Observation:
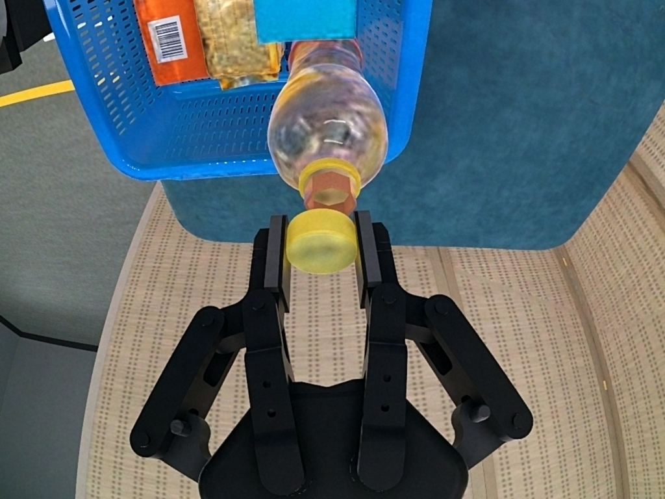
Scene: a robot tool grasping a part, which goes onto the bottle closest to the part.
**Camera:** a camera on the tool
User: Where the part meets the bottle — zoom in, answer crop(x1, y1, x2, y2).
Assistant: crop(270, 170, 380, 280)
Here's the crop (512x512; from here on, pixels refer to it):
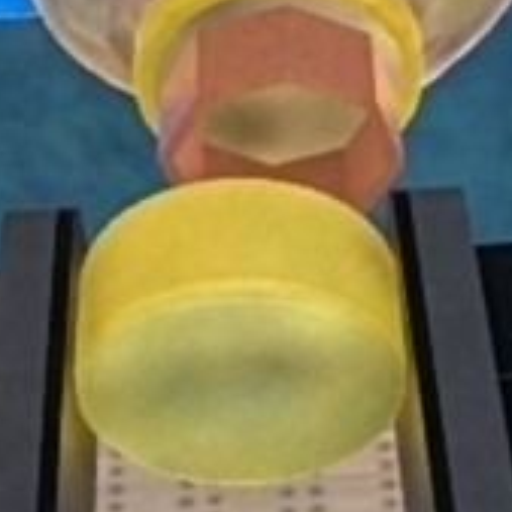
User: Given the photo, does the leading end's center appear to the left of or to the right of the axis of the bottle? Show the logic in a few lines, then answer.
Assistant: Leading end at [239, 280], bottle at [281, 161]
Gap along the axis ≈ 14.6 mm
Pushed straight on, it lands at [237, 167]
Its miss has a component of 44.1 px left
Scale that way ≈ 10.16 px/mm
Offset = 44.1 / 10.16 = 4.3 mm
Answer: Left
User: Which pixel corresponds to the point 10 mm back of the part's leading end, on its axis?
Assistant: [240, 366]
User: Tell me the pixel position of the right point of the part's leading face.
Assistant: [396, 276]
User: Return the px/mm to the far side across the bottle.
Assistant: 7.1
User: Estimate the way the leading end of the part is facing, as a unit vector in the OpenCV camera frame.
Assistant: [-0.03, -0.80, 0.60]
